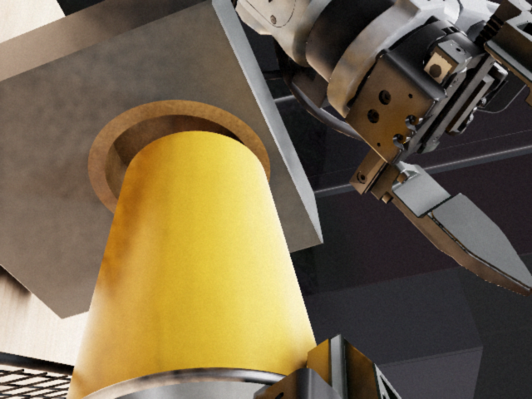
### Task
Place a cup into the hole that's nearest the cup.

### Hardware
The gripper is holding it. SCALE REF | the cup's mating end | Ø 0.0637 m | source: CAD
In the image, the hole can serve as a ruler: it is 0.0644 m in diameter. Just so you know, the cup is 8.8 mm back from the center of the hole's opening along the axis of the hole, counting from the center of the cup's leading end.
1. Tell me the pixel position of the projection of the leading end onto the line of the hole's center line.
(180, 189)

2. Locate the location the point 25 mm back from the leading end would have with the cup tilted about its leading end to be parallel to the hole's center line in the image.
(195, 226)

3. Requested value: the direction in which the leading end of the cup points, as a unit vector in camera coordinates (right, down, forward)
[-0.10, -0.70, 0.71]

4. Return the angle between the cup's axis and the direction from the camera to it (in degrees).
42.6

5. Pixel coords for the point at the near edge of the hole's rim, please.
(182, 114)

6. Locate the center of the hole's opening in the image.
(180, 175)

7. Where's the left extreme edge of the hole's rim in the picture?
(104, 172)

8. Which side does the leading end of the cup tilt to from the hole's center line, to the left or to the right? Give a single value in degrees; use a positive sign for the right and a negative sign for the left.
-1.6

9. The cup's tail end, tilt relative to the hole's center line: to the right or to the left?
Right

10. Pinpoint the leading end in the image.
(196, 183)

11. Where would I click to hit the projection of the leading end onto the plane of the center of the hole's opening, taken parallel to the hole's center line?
(196, 170)

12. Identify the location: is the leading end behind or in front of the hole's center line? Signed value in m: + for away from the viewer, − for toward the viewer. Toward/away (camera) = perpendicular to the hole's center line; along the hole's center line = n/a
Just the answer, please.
-0.003

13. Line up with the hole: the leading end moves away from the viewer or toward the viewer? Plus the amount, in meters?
0.003 m away

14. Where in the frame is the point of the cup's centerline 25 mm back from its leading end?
(197, 226)

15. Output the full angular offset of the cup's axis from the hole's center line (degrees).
1.6
